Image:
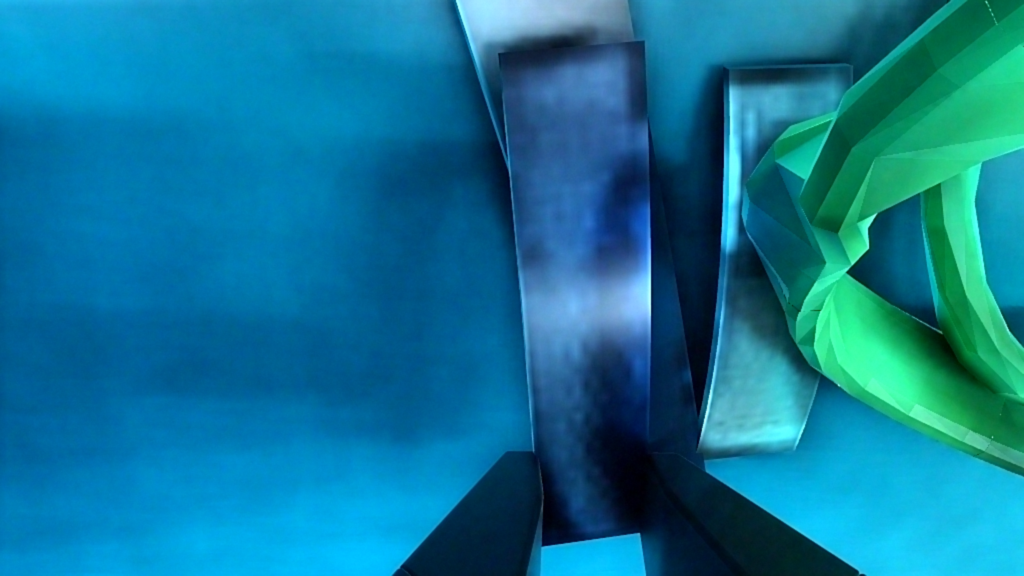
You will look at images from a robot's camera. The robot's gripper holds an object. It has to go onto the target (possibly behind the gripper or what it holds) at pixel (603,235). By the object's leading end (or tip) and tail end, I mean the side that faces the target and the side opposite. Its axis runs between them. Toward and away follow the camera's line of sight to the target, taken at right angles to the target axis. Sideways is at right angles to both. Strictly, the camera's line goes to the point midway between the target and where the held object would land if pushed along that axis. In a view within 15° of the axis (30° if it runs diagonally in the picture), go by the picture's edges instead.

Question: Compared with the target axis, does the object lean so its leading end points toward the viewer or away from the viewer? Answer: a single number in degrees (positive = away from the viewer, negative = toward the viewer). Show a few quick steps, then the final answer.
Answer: If it were straight, the object would be seen about 33° from end-on
It's seen about 20° from end-on
Its tail end leans 33 - 20 = 13° toward the viewer, so its leading end points away from the viewer
Final answer: 13
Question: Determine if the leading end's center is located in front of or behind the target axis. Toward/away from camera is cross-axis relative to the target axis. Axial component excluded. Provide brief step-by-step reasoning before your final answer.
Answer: Leading end at x=582, y=308, target at x=603, y=235
Gap along the axis ≈ 9.6 mm
Pushed straight on, it lands at x=561, y=273
Its miss has a component of 7.2 px away from the viewer
Scale that way ≈ 6.71 px/mm
Offset = 7.2 / 6.71 = 1.1 mm
Final answer: behind
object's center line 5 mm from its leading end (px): x=591, y=320
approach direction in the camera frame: [-0.22, -0.45, 0.87]
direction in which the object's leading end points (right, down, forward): [-0.11, -0.26, 0.96]
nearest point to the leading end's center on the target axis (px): x=628, y=267
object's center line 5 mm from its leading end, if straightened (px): x=595, y=328
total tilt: 14°
